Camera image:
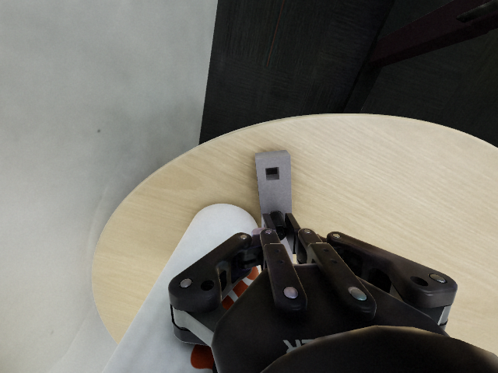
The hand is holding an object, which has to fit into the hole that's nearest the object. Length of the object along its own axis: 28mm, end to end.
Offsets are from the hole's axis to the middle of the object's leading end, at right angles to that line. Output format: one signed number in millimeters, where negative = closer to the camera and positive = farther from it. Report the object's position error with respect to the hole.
-4
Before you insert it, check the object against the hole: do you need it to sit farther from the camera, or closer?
Farther
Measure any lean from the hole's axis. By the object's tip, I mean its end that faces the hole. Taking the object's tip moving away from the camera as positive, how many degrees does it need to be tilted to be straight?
7°
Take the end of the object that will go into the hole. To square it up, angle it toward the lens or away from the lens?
Away from the lens
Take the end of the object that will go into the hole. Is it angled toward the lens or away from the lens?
Toward the lens
